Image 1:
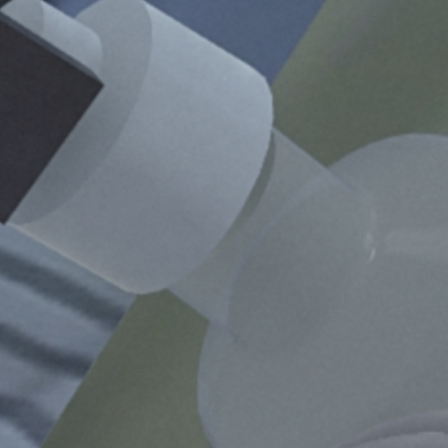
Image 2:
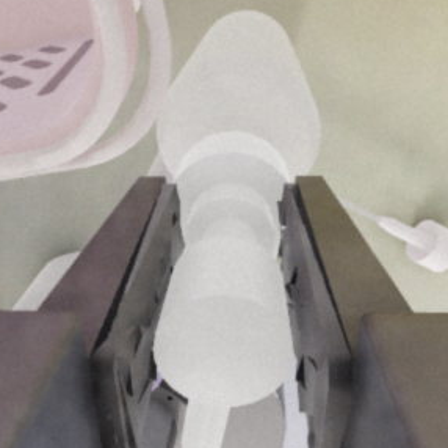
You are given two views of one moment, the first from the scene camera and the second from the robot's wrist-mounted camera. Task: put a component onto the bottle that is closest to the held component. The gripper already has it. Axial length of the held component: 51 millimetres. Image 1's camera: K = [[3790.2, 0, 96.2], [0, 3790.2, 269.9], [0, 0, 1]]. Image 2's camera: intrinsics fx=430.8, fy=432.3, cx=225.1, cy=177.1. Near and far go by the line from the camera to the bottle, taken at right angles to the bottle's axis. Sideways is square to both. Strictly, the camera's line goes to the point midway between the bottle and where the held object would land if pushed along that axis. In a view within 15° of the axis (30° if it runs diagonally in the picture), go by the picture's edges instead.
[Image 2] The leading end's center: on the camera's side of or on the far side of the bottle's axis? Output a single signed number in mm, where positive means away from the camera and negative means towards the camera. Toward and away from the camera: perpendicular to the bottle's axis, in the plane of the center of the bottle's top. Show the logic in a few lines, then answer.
Image 2: leading end at x=233, y=185, bottle at x=235, y=155
Image 1: leading end at x=192, y=181, bottle at x=297, y=267
Let g be the gap along the axis, d the offset away from image 2's camera, and s the offset to the right in image 2
s ≈ 0.1 mm
In image 2 it looks 6.7 mm out along the axis: 0.41 g + 0.91 d = 6.7
In image 1 it looks 13.2 mm out along the axis: 0.85 g - 0.1 d + 0.51 s = 13.2
Solving: g = 15.5 mm, d = 0.4 mm
Final answer: +0.4

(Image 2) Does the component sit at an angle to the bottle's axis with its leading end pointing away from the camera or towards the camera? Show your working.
If it were straight, the component would be seen about 28° from end-on
It's seen about 24° from end-on
Its rear end leans 28 - 24 = 4° towards the camera, so its leading end points away from the camera
Final answer: Away

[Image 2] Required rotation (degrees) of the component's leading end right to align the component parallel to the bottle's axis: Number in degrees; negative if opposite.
+1
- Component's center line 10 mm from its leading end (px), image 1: x=115, y=132
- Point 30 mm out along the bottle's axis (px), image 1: x=85, y=105
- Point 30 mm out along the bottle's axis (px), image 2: x=229, y=219
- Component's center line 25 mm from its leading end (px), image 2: x=228, y=245
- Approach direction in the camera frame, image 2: [0.06, -0.45, 0.89]
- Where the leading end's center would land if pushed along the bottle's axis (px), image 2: x=236, y=156
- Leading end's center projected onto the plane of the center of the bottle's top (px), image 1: x=300, y=264

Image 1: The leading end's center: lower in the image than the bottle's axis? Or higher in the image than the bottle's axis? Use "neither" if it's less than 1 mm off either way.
neither

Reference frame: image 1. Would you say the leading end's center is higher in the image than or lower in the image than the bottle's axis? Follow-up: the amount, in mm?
0.4 mm higher
